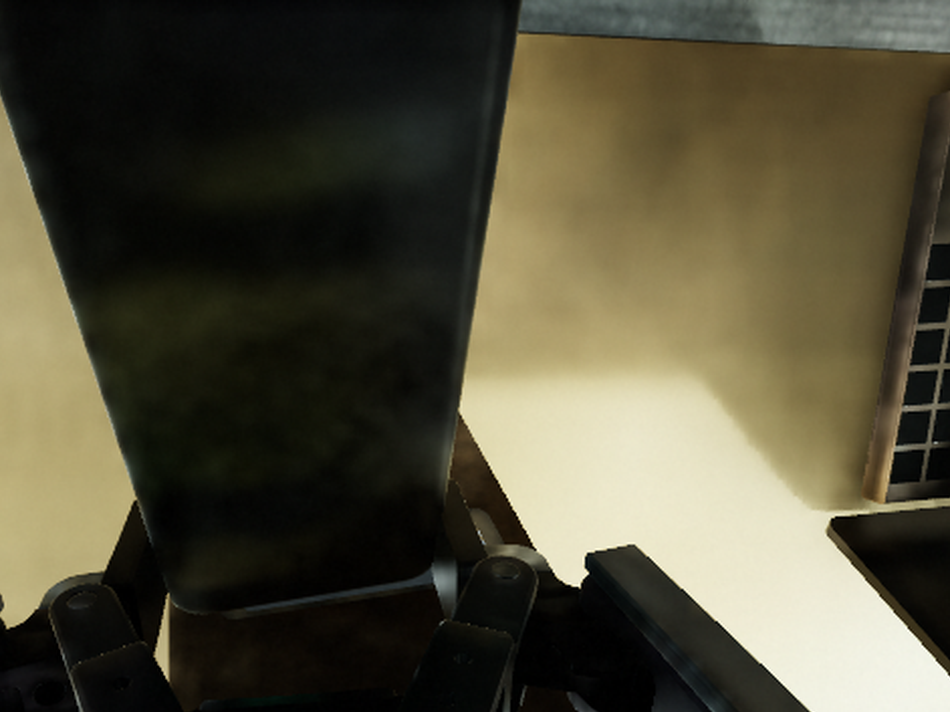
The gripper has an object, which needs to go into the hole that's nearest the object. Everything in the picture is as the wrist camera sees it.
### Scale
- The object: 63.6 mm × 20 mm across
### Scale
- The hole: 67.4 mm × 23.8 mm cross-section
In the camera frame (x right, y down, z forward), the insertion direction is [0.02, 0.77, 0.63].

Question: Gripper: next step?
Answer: Tilt the object's back end 13.1° to the far side, pivoting on its leading end. Move the object 15.9 mm right and 8.6 mm to the far side. Then guide it straight in.
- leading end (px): (301, 567)
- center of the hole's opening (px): (362, 559)
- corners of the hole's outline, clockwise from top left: (232, 546), (470, 512), (499, 572), (238, 613)
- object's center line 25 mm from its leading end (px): (295, 509)
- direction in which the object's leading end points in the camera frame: [0.00, 0.61, 0.79]
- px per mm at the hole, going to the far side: 2.7
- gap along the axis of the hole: 6.8 mm
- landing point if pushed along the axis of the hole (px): (302, 586)
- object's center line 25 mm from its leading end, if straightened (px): (294, 490)
